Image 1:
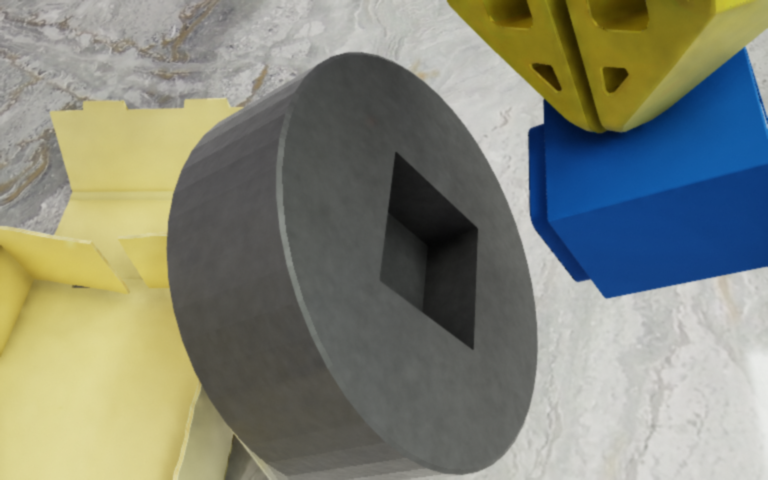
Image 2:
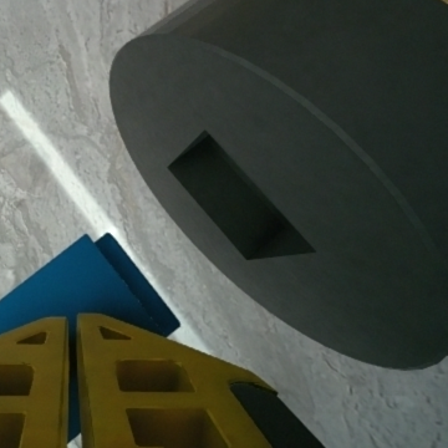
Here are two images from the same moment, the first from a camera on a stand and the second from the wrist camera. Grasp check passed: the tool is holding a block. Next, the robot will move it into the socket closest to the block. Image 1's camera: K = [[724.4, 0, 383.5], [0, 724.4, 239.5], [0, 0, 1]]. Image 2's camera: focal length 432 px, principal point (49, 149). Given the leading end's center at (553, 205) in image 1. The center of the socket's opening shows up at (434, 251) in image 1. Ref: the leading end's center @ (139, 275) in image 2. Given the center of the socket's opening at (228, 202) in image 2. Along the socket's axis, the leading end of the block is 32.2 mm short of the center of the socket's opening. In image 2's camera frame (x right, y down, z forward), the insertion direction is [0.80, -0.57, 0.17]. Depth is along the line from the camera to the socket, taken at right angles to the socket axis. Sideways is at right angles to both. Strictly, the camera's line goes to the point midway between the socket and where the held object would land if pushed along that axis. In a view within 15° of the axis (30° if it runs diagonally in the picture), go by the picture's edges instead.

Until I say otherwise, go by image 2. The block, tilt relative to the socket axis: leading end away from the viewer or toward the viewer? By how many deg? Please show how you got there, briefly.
If it were straight, the block would be seen about 81° from end-on
It's seen about 86° from end-on
Its back end leans 86 - 81 = 5° away from the viewer, so its leading end points toward the viewer
Answer: 5° toward
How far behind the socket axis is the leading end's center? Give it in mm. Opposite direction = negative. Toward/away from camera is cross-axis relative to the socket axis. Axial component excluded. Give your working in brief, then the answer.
Image 2: leading end at (139, 275), socket at (228, 202)
Image 1: leading end at (553, 205), socket at (434, 251)
Let g be the gap along the axis, d the offset away from image 2's camera, and s the offset downward in image 2
s ≈ 0.1 mm
In image 2 it looks 28.9 mm out along the axis: 0.92 g + 0.4 d = 28.9
In image 1 it looks -0.9 mm across the axis (down is positive): 0.57 d - 0.82 s = -0.9
Solving: g = 32.0 mm, d = -1.4 mm
Answer: -1.4
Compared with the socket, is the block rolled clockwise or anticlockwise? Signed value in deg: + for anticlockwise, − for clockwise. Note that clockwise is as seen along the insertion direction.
+1
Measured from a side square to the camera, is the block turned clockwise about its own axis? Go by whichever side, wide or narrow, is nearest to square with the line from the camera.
Yes
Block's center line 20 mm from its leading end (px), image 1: (648, 179)
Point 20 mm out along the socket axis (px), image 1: (507, 226)
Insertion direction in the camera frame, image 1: [-0.78, 0.29, 0.56]
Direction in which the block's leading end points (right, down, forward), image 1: [-0.83, 0.24, 0.50]
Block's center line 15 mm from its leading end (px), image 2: (93, 311)
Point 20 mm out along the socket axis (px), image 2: (173, 246)
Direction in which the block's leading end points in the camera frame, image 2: [0.80, -0.60, 0.08]
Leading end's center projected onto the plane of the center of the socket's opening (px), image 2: (230, 200)
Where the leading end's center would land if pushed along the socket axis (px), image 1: (431, 248)
